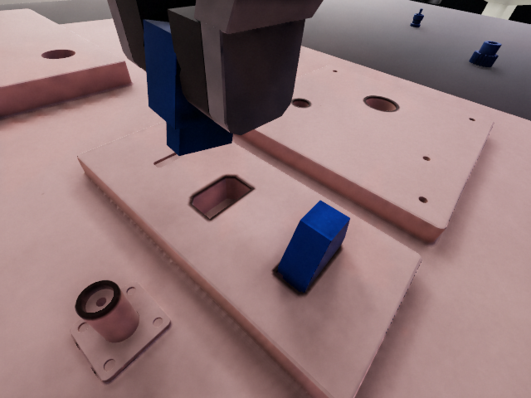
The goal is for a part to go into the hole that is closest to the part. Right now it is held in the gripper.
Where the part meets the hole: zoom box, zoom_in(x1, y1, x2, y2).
zoom_in(60, 70, 290, 300)
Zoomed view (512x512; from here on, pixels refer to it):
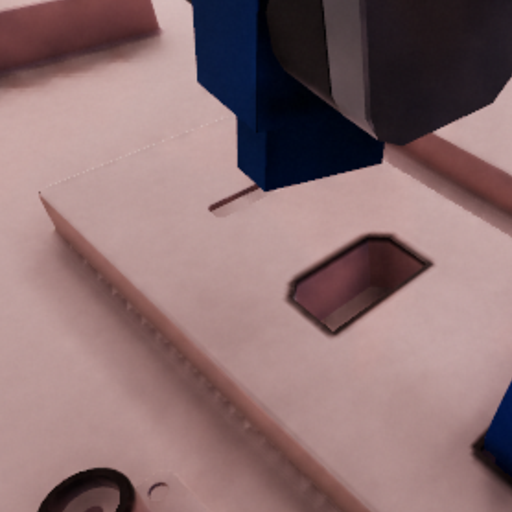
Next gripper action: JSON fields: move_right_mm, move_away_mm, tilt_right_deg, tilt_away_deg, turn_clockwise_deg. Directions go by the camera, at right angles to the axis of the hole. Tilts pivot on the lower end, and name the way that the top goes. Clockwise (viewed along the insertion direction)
{"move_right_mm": 5.2, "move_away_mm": 4.2, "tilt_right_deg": -9, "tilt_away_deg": -5, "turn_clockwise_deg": -5}
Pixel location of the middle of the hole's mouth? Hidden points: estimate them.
[357, 276]
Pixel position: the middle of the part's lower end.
[308, 161]
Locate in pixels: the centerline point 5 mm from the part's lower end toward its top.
[311, 122]
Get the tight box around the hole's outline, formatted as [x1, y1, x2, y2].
[294, 237, 424, 328]
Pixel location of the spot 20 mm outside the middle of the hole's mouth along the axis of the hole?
[351, 167]
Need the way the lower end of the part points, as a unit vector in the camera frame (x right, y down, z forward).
[-0.22, 0.76, 0.61]
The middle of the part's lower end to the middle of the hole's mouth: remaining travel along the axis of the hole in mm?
24.0 mm
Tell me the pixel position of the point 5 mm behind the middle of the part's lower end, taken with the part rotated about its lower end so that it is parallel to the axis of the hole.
[304, 124]
